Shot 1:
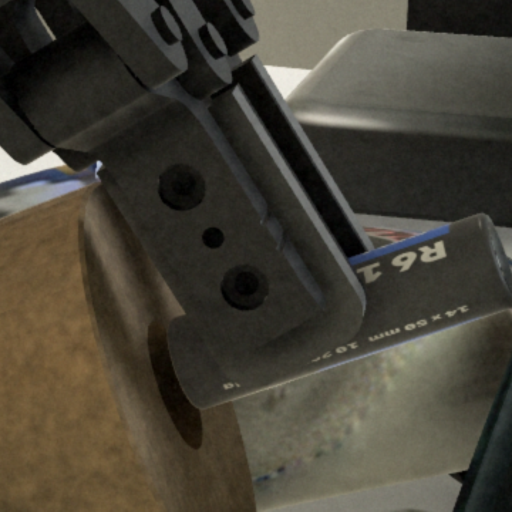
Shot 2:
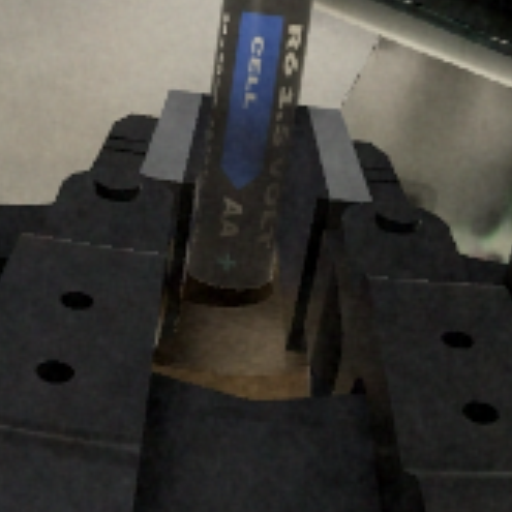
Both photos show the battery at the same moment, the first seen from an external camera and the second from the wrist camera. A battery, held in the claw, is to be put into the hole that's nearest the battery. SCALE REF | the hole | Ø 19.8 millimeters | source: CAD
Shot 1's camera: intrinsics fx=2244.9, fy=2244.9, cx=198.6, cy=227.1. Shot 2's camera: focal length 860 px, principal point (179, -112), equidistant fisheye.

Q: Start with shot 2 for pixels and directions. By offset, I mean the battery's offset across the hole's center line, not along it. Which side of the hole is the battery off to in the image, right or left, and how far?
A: Right, 2 mm

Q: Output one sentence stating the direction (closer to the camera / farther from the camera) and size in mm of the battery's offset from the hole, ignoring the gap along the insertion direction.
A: The battery is 3 mm closer to the camera.

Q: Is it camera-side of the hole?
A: Yes.
